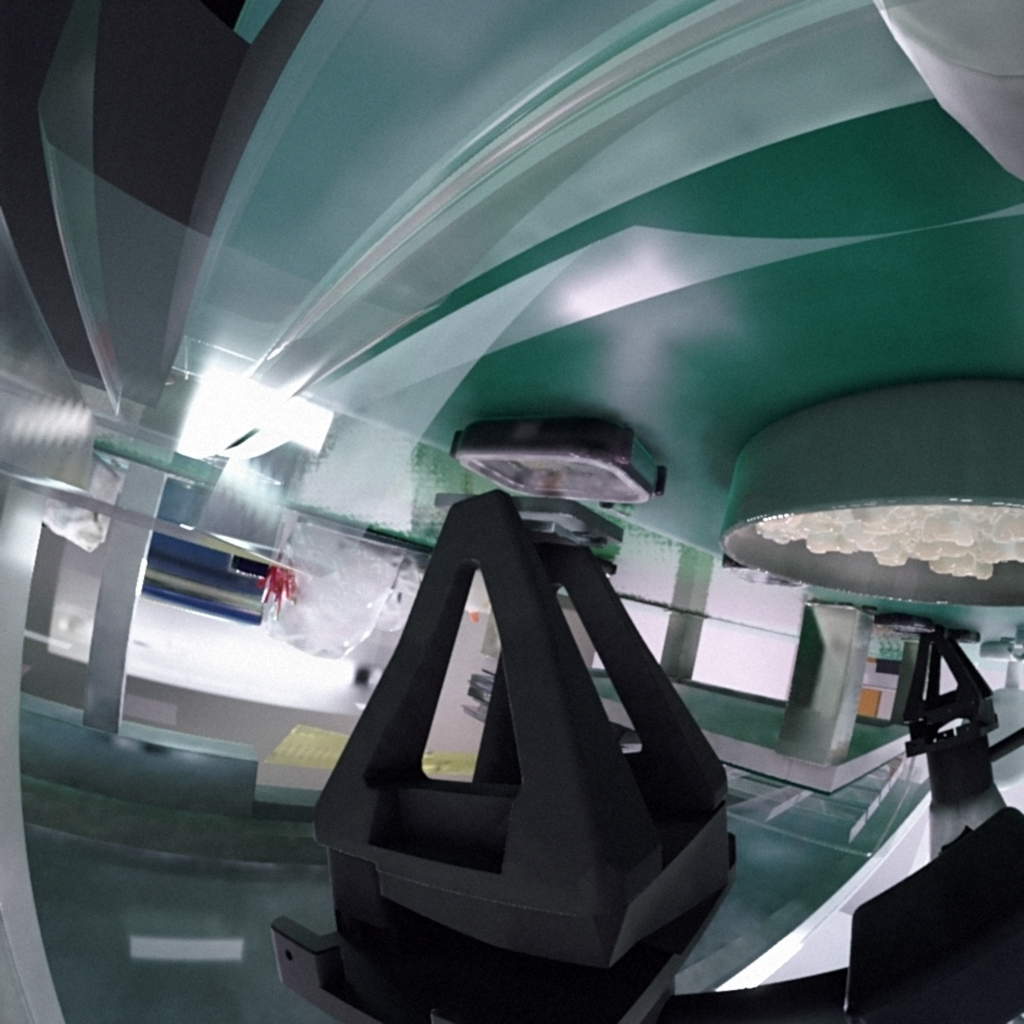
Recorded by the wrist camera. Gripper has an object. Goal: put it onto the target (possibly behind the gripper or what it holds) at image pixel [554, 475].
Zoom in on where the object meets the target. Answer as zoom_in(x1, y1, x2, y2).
zoom_in(340, 300, 750, 710)
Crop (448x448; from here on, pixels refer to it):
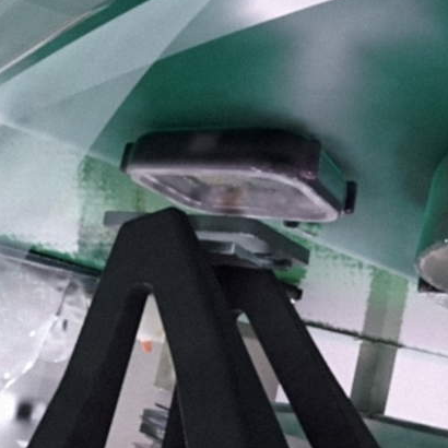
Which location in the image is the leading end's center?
x=208, y=231
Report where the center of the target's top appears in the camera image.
x=234, y=191
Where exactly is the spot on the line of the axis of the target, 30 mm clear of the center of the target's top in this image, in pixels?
x=206, y=324
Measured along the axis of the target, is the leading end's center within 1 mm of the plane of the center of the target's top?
no
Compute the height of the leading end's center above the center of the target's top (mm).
10.6 mm
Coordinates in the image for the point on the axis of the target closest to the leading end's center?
x=225, y=237
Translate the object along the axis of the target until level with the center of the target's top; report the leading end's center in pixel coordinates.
x=218, y=184
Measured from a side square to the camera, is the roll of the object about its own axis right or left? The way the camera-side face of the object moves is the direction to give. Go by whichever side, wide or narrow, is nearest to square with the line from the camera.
left
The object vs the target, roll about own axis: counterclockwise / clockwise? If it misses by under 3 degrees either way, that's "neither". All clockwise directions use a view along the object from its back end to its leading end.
neither
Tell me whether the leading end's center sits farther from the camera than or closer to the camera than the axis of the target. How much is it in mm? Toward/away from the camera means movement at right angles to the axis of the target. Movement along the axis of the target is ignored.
closer, 2.8 mm
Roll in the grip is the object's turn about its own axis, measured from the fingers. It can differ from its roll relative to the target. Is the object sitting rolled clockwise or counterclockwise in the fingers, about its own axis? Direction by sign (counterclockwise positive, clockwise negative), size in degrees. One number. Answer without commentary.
-1
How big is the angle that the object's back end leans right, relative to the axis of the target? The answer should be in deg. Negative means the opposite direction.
1
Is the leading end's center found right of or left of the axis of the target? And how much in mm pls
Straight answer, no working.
left, 3.8 mm
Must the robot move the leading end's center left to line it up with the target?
no
